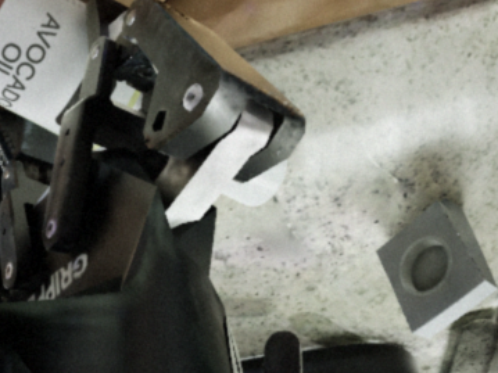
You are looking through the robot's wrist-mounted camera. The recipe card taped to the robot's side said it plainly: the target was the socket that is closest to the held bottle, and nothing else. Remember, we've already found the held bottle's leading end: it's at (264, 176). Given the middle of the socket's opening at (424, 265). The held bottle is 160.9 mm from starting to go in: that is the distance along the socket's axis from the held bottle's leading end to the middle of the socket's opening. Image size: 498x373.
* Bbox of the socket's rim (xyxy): [402, 239, 448, 291]
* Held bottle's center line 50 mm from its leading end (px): (187, 133)
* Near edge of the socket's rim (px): (444, 276)
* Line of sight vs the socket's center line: 29 degrees
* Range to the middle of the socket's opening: 35.8 cm
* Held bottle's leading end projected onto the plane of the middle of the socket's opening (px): (410, 257)
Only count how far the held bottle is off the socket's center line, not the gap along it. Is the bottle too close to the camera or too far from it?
Too far
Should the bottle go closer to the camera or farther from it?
Closer
